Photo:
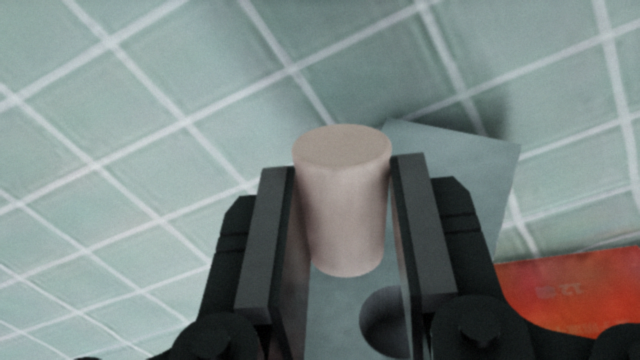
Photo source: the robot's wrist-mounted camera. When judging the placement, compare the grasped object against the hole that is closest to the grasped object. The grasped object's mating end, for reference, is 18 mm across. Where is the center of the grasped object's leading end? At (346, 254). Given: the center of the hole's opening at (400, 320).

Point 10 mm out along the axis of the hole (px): (401, 299)
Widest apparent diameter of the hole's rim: 84 px
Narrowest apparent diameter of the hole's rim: 73 px
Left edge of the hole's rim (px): (358, 319)
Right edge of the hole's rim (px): (442, 320)
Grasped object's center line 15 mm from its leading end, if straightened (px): (343, 208)

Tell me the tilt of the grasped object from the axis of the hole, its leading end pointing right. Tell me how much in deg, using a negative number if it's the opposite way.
0

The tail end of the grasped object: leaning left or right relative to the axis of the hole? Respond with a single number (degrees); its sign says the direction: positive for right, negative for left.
0

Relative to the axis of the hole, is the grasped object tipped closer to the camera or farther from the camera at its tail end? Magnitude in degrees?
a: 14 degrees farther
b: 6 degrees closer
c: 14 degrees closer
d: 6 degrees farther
a

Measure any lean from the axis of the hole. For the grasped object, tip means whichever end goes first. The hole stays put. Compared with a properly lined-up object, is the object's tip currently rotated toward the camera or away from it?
The tip is rotated 14° toward the camera.

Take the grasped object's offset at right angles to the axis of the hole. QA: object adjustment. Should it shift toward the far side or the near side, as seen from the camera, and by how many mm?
Far side, 2.5 mm

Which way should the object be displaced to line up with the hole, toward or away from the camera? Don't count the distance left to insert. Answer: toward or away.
away
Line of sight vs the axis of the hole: 30 degrees
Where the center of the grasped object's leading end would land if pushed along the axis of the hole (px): (351, 327)

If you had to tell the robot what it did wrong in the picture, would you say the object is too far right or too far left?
I'd say it's too far left.

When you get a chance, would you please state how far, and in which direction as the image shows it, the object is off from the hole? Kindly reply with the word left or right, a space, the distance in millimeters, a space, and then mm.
left 12.5 mm
